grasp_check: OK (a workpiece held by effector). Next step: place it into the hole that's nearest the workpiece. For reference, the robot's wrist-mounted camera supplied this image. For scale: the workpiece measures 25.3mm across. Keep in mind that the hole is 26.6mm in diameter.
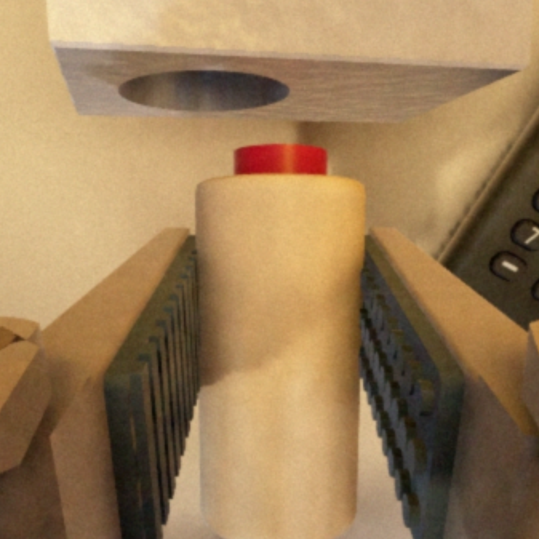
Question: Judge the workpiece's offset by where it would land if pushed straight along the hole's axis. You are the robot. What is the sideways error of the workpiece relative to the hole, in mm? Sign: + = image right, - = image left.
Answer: +11.2 mm
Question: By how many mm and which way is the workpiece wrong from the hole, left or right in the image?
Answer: 11.2 mm right
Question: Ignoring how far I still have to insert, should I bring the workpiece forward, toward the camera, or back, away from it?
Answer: I should bring it back.
